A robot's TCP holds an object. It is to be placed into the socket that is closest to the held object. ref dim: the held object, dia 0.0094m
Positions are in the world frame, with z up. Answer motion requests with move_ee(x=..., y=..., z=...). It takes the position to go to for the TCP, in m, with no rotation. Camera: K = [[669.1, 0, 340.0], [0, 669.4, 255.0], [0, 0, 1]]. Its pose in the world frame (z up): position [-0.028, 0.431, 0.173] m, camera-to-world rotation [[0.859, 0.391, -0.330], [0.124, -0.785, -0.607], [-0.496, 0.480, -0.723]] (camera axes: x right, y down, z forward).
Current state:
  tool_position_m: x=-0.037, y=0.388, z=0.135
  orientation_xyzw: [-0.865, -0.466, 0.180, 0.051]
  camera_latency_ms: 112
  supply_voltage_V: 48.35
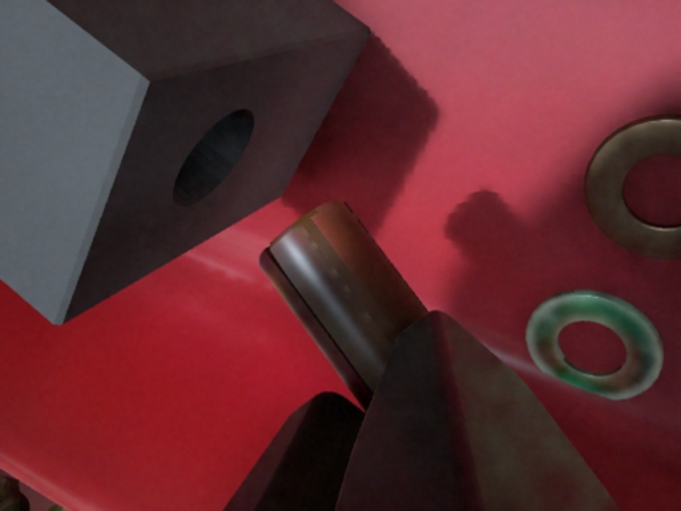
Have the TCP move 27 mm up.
move_ee(x=-0.037, y=0.388, z=0.162)
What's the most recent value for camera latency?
112 ms
